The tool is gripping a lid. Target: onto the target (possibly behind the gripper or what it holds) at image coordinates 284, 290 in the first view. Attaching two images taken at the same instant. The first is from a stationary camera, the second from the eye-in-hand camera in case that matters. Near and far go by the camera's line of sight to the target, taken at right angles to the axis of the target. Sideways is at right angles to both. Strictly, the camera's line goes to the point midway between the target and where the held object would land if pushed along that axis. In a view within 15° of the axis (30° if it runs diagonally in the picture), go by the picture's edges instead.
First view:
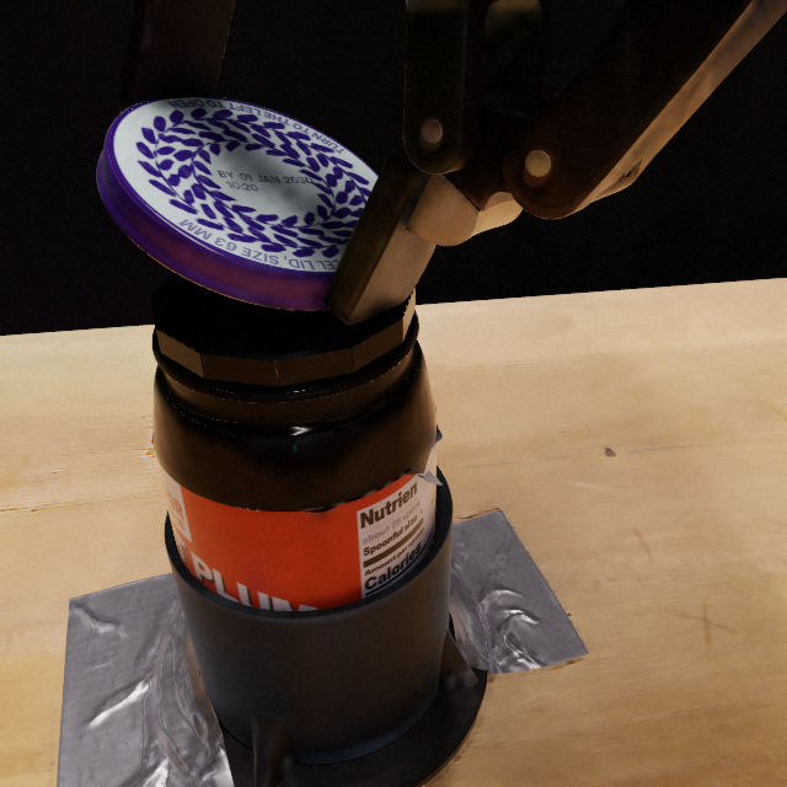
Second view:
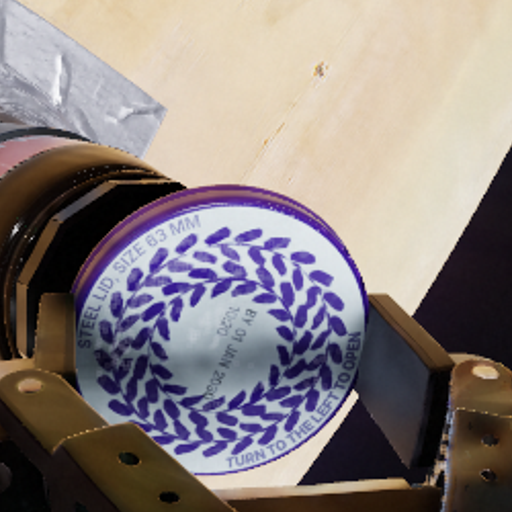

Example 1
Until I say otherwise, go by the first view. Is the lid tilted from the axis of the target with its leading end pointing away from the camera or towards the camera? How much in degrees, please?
13° away

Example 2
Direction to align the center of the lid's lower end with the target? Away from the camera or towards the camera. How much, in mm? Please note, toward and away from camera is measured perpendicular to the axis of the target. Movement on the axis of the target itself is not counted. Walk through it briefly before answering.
The first view: leading end at x=257, y=208, target at x=284, y=290
The second view: leading end at x=217, y=333, target at x=145, y=309
Let g be the gap along the axis, d the offset away from the first view's camera, and s the offset to the right in the first view
s ≈ -3.9 mm
In the first view it looks 18.5 mm out along the axis: 0.89 g + 0.45 d + 0.01 s = 18.5
In the second view it looks 16.5 mm out along the axis: 0.55 g + 0.82 d - 0.13 s = 16.5
Solving: g = 16.6 mm, d = 8.4 mm
Answer: 8.4 mm towards

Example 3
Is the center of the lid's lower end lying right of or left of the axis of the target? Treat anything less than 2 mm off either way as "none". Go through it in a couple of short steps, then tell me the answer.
Leading end at x=257, y=208, target at x=284, y=290
Gap along the axis ≈ 16.5 mm
Pushed straight on, it lands at x=265, y=276
Its miss has a component of 17.1 px left
Scale that way ≈ 4.37 px/mm
Offset = 17.1 / 4.37 = 3.9 mm
Answer: Left

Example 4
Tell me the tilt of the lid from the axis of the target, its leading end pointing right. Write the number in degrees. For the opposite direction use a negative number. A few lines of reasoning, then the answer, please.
Leading end at x=257, y=208
10 mm back along its center line: x=269, y=170
If it were straight, that would be at x=251, y=163
The difference has a component of 16.9 px right
At about 4.71 px/mm, that's 16.9 / 4.71 = 3.6 mm
Its back end leans asin(3.6 / 10) = 21° that way, so its leading end points left
Answer: -21

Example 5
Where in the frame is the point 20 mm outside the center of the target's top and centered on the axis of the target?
x=275, y=205

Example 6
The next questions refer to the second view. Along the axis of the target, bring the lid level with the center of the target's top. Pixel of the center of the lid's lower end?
x=177, y=314

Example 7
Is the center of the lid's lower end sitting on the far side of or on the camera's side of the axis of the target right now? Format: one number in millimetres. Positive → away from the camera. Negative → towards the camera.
8.9

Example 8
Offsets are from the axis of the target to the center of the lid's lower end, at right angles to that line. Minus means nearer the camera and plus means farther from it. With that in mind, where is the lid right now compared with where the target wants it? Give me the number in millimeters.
+8.9 mm
